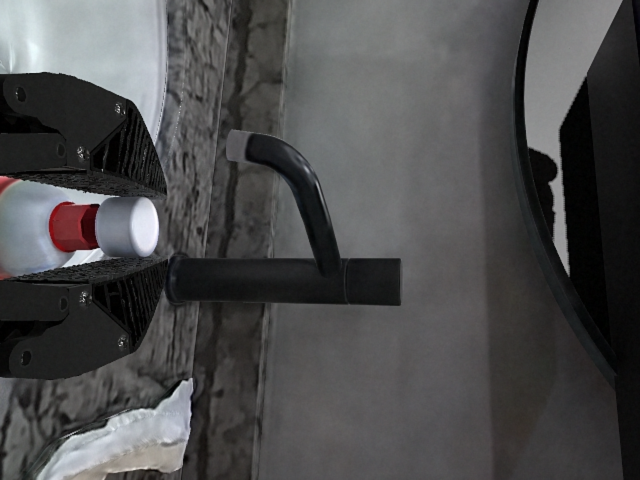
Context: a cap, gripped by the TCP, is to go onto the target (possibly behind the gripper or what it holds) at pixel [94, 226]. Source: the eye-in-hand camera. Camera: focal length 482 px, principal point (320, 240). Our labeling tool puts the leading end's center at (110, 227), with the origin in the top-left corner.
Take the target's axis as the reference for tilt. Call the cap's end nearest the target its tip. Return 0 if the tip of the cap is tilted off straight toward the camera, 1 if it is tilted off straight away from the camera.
0

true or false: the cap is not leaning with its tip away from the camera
true

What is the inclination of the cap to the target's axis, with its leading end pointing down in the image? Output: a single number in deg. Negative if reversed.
-1

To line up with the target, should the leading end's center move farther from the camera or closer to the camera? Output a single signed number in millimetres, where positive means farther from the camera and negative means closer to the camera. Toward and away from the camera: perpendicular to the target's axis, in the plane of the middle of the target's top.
-4

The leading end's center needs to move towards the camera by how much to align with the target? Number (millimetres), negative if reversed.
4
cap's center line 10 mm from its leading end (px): (135, 227)
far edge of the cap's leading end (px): (125, 226)
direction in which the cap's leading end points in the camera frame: [-1.00, 0.00, 0.09]
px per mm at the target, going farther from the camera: 1.9
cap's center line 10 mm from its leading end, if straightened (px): (133, 226)
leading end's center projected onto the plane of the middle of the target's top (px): (101, 227)
